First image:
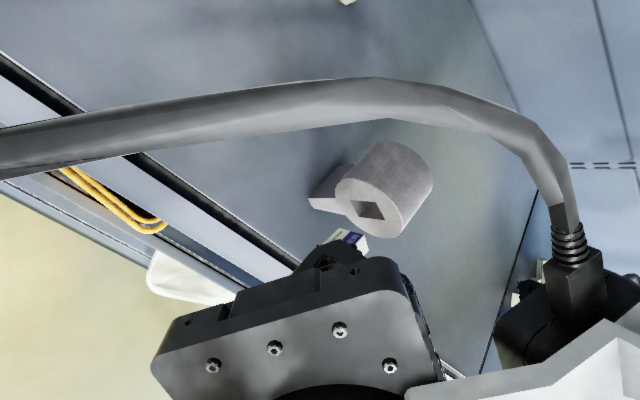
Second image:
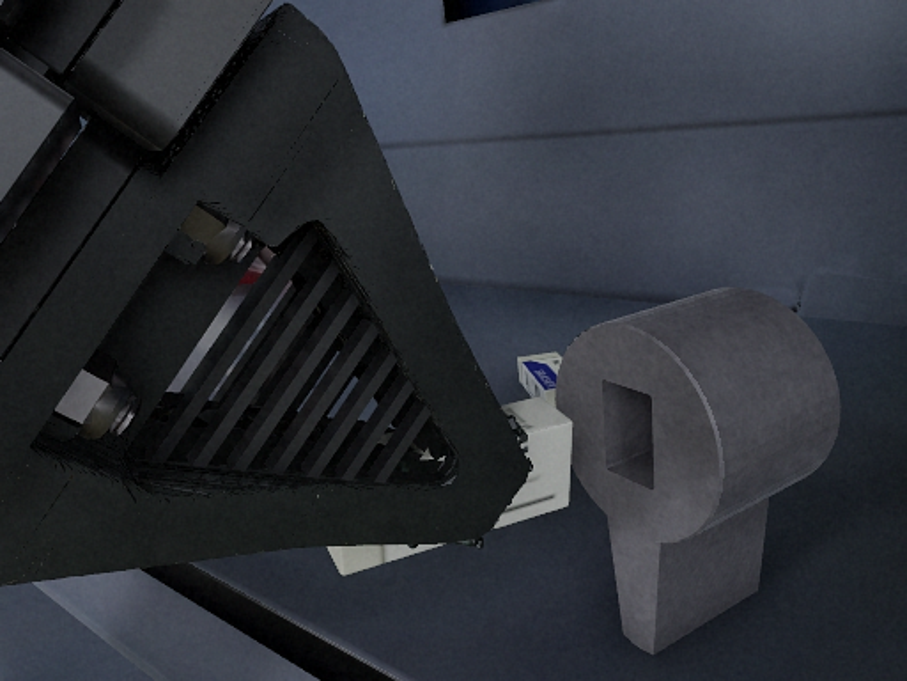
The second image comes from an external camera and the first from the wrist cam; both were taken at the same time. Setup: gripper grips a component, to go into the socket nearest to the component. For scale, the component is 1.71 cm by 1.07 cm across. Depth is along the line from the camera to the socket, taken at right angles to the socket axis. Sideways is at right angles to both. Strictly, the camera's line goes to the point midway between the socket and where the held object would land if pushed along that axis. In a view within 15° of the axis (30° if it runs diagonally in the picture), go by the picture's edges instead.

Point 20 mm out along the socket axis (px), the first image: (346, 235)
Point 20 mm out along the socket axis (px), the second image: (547, 466)
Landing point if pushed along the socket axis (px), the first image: (374, 213)
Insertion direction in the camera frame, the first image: [0.60, -0.65, 0.47]
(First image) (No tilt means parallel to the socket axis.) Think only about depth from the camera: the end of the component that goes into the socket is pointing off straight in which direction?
Away from the camera
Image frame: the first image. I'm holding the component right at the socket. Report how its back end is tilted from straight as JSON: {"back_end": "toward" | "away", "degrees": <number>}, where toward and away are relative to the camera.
{"back_end": "toward", "degrees": 6}
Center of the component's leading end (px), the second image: (555, 450)
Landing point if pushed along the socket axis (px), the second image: (635, 418)
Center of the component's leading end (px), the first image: (353, 238)
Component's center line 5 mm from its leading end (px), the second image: (530, 457)
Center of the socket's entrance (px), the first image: (366, 209)
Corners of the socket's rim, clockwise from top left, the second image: (601, 379), (651, 395), (654, 491), (606, 469)
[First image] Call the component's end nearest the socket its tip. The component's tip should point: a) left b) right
a
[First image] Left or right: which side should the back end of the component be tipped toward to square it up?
Right
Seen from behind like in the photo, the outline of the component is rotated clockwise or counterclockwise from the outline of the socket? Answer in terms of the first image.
clockwise
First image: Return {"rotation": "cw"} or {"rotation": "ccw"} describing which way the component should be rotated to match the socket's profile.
{"rotation": "ccw"}
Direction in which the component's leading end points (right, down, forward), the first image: [0.63, -0.54, 0.55]
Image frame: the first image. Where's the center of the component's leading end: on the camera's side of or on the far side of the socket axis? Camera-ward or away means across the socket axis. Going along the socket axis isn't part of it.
Camera's side
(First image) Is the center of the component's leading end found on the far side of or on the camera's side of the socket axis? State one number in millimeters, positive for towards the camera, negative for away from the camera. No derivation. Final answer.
2
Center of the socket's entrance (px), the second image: (627, 434)
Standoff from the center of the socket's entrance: 20 mm
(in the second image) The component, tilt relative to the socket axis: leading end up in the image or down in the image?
Down
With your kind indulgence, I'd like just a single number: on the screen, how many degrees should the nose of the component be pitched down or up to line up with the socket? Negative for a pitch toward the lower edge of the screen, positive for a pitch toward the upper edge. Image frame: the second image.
+5°
